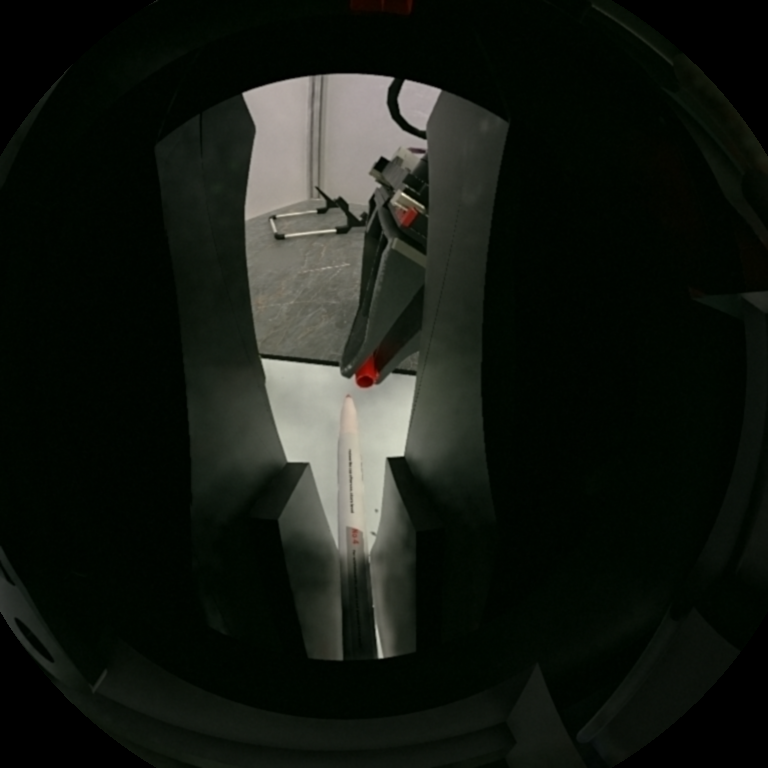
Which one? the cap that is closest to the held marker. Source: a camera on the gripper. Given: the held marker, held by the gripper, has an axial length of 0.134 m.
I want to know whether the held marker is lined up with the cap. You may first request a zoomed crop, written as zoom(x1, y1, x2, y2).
zoom(310, 370, 410, 470)
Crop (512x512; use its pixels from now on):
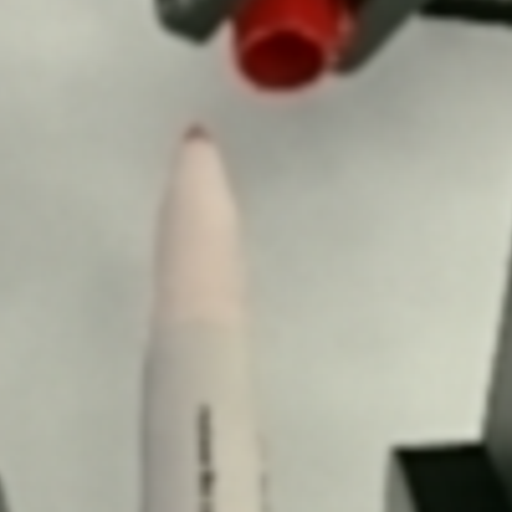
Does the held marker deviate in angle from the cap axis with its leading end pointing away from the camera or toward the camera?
away
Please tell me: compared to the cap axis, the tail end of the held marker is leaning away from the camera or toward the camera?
toward
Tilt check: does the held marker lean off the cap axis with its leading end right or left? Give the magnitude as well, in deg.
0 deg
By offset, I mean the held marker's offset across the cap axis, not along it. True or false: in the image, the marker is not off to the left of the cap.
False
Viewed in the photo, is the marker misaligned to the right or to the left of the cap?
Left
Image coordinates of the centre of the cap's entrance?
(283, 60)
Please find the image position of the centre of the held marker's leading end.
(196, 129)
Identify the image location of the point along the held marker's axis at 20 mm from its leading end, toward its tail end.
(198, 262)
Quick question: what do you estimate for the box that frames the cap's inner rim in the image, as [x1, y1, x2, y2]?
[240, 30, 325, 89]
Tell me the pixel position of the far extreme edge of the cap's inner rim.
(283, 89)
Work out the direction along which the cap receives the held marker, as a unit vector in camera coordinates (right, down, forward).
[-0.09, -0.72, 0.68]
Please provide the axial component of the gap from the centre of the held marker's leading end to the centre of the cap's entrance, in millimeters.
7.3
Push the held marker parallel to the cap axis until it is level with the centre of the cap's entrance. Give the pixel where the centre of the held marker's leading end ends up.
(195, 77)
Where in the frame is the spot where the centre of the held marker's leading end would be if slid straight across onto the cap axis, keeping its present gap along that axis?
(286, 112)
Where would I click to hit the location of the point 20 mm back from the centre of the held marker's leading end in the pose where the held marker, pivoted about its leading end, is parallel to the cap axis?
(200, 289)
